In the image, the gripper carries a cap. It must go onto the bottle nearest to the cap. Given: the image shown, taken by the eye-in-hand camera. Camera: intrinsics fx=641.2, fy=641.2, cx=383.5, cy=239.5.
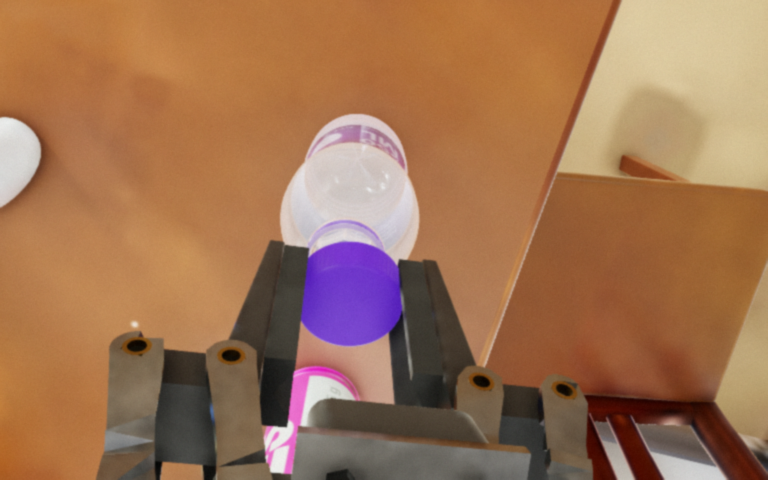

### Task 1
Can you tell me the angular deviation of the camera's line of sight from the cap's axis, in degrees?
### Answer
37°
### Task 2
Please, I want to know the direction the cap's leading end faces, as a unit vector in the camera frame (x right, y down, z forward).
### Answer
[-0.03, -0.54, 0.84]
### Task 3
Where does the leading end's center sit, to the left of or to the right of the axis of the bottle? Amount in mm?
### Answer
right, 2.6 mm
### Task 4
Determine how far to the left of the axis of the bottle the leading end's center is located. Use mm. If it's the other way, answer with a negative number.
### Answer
-2.6
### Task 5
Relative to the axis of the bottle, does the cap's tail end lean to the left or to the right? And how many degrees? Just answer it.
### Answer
right, 3°
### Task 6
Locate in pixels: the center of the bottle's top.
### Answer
(343, 271)
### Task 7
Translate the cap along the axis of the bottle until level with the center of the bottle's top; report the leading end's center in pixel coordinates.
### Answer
(353, 250)
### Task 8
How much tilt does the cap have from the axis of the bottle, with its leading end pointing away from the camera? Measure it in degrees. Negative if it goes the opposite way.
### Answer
-15
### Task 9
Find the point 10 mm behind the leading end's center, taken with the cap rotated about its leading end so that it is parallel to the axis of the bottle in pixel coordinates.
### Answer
(348, 297)
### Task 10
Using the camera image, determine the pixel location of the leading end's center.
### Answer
(349, 284)
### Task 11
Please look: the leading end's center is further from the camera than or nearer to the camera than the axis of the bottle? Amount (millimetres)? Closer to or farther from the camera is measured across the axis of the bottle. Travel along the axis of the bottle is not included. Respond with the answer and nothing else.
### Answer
nearer, 8.6 mm
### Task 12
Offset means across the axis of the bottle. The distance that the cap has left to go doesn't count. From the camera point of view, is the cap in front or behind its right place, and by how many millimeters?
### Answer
In front, 8.6 mm
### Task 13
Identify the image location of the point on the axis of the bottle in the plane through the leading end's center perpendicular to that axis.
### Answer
(339, 308)
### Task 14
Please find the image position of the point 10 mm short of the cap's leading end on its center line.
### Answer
(349, 304)
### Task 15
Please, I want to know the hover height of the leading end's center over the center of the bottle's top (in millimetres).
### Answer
33.6 mm
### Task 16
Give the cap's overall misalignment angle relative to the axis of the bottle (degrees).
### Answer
15°
